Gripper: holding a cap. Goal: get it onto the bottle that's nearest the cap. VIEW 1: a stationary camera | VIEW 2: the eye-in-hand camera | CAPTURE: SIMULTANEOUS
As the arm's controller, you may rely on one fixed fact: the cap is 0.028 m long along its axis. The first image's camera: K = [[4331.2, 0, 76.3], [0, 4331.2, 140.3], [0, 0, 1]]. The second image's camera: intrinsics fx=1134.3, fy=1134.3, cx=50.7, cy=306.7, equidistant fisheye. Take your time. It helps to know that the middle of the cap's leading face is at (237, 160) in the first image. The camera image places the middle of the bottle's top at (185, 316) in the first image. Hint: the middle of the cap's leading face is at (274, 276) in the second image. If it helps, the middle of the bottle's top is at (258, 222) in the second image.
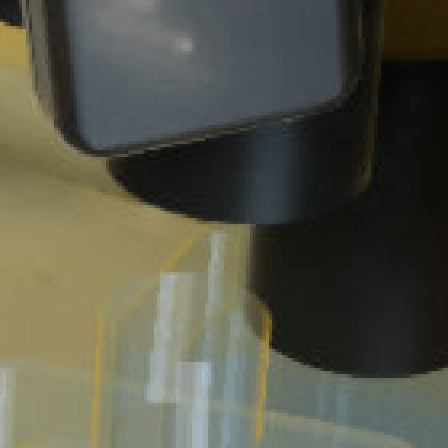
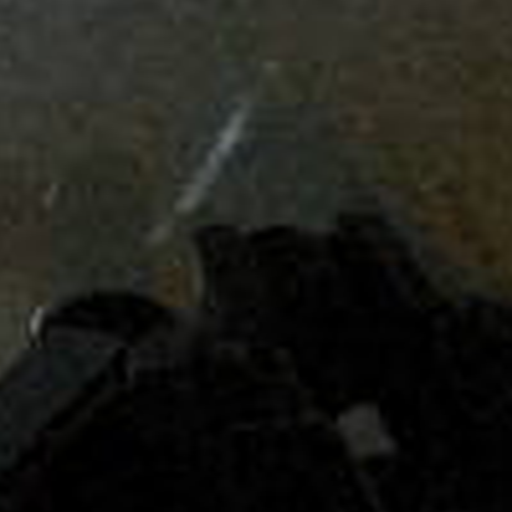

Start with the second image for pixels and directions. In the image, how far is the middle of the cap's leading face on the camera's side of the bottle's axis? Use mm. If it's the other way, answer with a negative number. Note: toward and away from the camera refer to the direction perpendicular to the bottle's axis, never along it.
-3.5
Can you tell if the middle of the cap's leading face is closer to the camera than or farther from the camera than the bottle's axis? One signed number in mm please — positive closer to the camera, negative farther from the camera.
-3.5
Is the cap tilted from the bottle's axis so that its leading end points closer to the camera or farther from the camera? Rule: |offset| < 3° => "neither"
neither
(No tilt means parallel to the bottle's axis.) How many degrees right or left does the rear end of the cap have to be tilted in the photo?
2.0° left.
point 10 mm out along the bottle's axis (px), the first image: (193, 197)
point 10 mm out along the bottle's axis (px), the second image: (267, 252)
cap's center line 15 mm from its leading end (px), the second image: (293, 329)
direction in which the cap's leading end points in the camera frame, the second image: [-0.03, -0.56, 0.83]
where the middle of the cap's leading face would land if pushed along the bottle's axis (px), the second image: (263, 238)
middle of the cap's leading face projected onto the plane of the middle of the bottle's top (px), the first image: (225, 305)
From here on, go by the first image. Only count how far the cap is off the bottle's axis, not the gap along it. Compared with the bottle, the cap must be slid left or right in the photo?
Left
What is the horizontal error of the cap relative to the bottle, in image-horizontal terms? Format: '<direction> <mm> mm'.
right 2.9 mm
